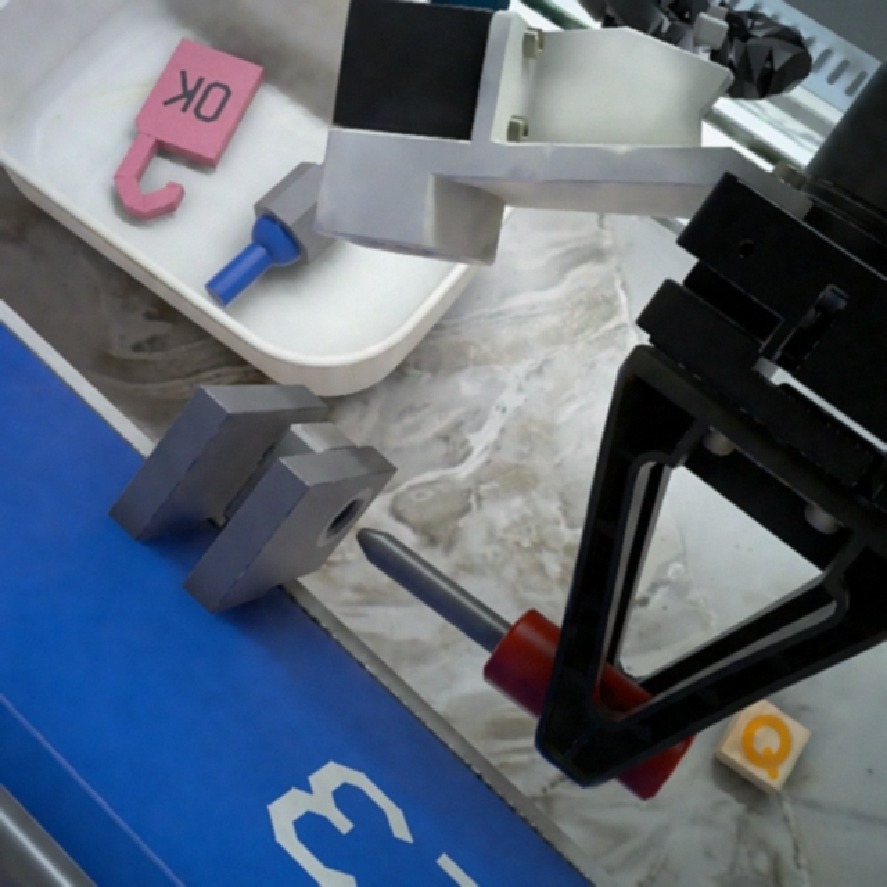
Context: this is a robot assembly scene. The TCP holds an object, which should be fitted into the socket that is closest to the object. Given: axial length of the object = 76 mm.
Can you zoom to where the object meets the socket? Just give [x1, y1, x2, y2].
[250, 410, 480, 640]
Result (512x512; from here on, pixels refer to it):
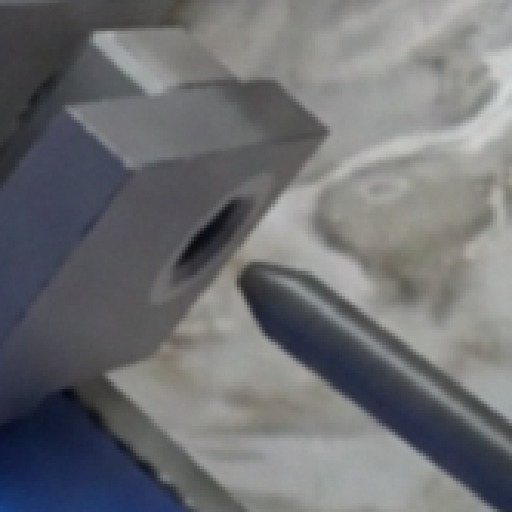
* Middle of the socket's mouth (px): (211,238)
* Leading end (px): (244,272)
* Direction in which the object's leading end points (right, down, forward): [-0.79, -0.57, 0.23]
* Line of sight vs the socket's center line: 77°
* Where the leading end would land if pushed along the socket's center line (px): (208,238)
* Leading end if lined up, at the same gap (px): (247,271)
